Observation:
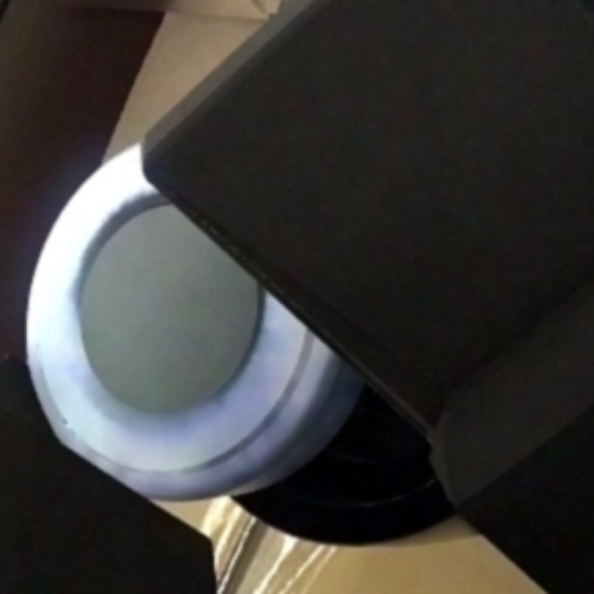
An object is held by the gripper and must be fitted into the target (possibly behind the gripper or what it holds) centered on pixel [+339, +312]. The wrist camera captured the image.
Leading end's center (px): (208, 320)
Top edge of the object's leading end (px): (259, 155)
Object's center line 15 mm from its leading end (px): (159, 306)
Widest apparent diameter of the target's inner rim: 382 px
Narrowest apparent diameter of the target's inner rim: 327 px
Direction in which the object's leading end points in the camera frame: [0.51, 0.23, 0.83]
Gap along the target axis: 0.0059 m
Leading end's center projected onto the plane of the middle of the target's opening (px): (229, 325)
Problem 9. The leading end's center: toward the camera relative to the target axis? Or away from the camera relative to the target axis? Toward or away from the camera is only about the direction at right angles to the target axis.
Away
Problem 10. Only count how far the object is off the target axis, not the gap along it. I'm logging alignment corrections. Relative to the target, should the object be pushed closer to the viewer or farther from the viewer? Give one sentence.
It should be pushed closer to the viewer.
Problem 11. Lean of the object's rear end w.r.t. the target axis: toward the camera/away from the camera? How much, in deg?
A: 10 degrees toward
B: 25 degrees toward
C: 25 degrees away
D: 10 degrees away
A
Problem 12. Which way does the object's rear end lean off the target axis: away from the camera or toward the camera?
Toward
